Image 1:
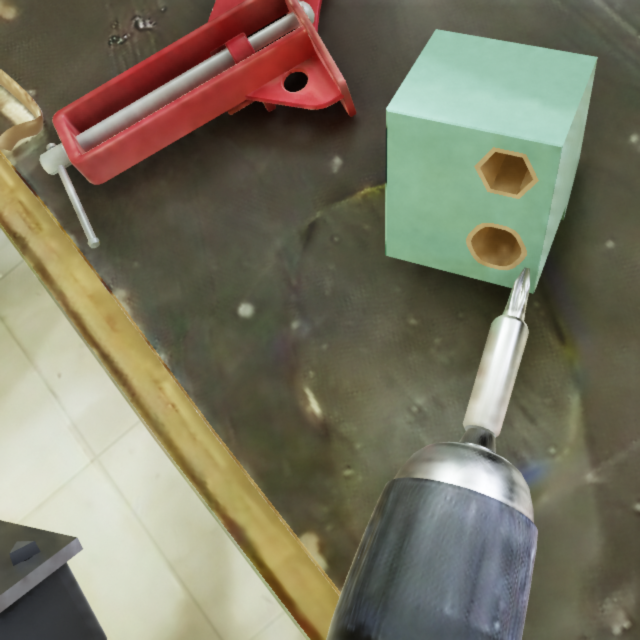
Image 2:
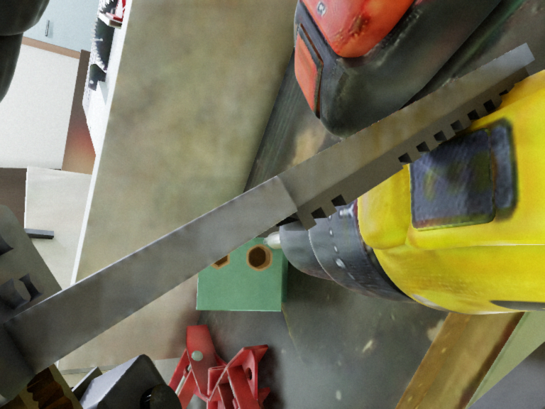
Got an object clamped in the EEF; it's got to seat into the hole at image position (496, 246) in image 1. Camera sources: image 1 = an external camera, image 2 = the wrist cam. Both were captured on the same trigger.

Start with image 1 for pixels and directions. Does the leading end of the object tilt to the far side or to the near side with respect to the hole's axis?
near side
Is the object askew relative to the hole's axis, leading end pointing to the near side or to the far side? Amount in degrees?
near side, 13 degrees
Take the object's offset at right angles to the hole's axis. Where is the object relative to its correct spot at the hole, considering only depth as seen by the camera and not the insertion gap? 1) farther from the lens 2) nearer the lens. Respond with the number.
1
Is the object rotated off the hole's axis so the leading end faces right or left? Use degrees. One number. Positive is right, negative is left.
-5
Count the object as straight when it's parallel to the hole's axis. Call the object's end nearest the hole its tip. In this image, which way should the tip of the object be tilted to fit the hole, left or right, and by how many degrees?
Right, 5 degrees
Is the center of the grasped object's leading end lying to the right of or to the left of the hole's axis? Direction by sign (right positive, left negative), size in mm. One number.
9.9
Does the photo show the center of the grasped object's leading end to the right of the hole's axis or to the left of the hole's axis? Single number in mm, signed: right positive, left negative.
9.9
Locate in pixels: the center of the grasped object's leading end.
[527, 267]
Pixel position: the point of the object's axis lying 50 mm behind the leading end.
[480, 433]
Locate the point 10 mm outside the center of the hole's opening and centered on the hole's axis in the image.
[485, 271]
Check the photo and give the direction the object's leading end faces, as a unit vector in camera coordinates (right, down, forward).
[0.33, -0.85, 0.42]
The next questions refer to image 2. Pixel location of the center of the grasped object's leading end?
[264, 242]
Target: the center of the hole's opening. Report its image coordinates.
[259, 257]
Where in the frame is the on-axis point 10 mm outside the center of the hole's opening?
[260, 257]
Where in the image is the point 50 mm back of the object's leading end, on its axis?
[296, 236]
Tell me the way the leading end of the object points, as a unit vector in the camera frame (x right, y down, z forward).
[-0.35, 0.14, 0.93]
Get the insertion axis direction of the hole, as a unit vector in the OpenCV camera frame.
[-0.12, 0.11, 0.99]
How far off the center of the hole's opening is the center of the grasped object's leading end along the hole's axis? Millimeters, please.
2.6 mm
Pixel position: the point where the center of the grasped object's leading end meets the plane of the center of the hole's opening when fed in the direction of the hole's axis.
[263, 242]
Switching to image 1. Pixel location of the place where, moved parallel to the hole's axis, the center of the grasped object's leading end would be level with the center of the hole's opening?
[529, 261]
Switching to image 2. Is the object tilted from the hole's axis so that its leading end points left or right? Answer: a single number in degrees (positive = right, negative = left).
-13
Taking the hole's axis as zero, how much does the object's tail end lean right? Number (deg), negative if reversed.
13
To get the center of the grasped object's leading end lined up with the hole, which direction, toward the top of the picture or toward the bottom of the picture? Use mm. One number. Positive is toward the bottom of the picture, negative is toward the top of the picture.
9.6
